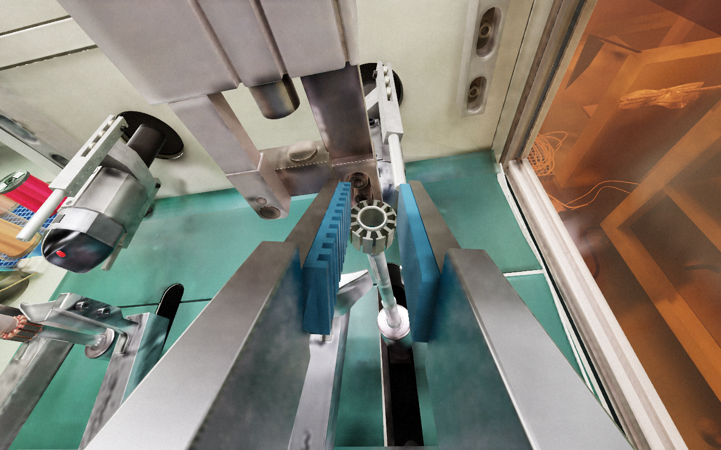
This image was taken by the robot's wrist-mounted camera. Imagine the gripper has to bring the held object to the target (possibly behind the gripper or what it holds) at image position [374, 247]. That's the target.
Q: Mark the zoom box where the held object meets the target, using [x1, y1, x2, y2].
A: [330, 200, 430, 300]
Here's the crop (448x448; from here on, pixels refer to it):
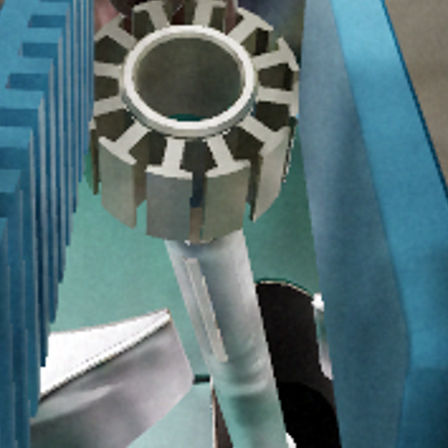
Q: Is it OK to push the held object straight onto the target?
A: No. Swing the held object's upper end 9.8 degrees left, pivoting on its leading end. Then guide it straight on.
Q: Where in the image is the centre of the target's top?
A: (198, 214)
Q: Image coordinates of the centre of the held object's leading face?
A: (184, 156)
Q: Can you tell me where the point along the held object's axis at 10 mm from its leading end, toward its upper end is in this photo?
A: (188, 86)
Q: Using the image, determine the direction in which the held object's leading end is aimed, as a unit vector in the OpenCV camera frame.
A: [0.00, 0.57, 0.82]
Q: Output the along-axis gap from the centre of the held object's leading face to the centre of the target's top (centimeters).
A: 1.08 cm
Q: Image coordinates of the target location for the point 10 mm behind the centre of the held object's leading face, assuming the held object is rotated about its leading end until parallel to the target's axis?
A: (166, 89)
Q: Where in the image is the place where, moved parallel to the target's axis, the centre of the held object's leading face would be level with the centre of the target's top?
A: (201, 217)
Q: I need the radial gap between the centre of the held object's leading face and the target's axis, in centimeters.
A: 0.04 cm
